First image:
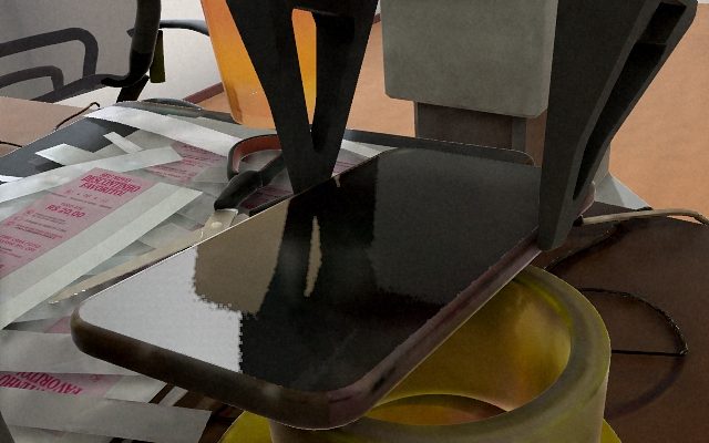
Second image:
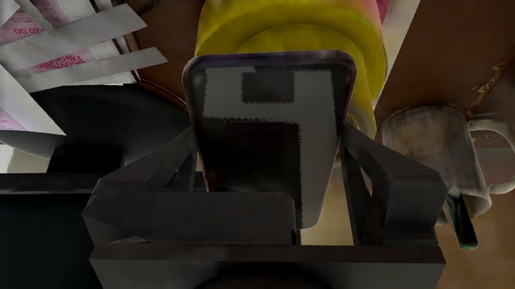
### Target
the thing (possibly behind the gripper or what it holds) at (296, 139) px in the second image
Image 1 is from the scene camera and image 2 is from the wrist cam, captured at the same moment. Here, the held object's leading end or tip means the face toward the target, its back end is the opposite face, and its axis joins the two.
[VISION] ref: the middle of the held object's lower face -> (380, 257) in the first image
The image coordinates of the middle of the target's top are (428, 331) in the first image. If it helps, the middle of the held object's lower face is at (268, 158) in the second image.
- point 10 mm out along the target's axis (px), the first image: (427, 300)
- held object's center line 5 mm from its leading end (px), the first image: (380, 241)
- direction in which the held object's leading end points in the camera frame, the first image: [0.00, 0.93, 0.37]
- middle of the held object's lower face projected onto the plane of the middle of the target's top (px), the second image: (268, 134)
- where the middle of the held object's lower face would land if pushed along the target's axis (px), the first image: (383, 305)
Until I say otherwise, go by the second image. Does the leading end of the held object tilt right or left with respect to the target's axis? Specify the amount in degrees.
1 deg left
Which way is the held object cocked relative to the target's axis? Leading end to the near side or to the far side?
far side
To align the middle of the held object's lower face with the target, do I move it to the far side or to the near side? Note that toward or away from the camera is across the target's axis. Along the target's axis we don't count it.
far side
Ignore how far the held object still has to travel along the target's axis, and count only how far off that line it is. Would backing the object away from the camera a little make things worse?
No
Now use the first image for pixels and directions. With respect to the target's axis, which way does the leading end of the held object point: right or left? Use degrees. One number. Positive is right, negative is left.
-4
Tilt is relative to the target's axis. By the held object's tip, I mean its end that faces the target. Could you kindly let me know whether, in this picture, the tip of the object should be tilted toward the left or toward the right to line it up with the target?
The tip should be tilted toward the right.
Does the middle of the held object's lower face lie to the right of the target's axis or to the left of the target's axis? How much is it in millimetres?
12.3 mm left
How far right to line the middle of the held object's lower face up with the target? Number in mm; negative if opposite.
12.3
